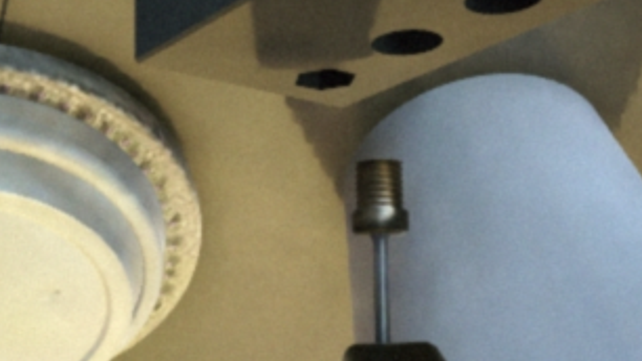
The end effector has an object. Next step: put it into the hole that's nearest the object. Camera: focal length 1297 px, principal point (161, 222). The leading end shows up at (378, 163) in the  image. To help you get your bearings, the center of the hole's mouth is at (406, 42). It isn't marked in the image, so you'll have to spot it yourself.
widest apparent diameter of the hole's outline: 72 px
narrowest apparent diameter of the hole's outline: 25 px
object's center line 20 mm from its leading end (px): (382, 312)
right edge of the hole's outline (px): (443, 40)
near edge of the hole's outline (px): (406, 29)
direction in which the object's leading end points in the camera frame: [0.00, -0.99, 0.13]
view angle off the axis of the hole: 69 deg
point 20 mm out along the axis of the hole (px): (414, 185)
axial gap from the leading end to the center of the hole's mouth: 16.0 mm
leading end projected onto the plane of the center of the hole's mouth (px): (373, 51)
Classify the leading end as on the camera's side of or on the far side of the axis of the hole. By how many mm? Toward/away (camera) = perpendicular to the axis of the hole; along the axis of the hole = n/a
far side, 2.3 mm
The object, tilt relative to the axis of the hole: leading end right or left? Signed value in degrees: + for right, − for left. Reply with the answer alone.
1
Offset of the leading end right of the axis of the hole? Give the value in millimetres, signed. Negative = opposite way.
-4.5
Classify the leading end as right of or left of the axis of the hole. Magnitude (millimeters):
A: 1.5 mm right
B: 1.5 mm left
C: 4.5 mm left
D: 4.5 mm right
C
